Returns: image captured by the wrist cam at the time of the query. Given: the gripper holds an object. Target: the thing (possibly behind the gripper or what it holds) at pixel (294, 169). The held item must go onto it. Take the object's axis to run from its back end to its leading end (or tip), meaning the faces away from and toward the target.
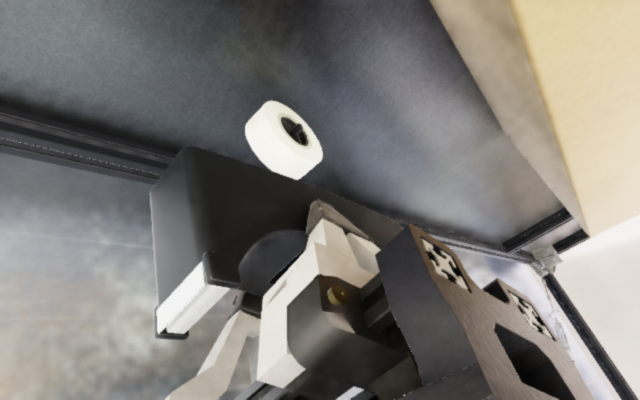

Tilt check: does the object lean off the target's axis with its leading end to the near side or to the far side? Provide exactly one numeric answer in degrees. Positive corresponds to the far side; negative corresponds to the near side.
+7
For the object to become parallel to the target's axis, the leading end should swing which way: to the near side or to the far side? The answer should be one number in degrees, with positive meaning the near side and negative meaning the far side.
+7
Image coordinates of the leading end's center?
x=297, y=220
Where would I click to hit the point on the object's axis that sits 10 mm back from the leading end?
x=302, y=233
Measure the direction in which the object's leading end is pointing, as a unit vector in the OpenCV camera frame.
[-0.33, -0.69, 0.65]
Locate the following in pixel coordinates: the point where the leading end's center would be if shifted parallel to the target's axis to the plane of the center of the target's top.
x=283, y=173
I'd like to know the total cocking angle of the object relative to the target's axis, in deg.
9
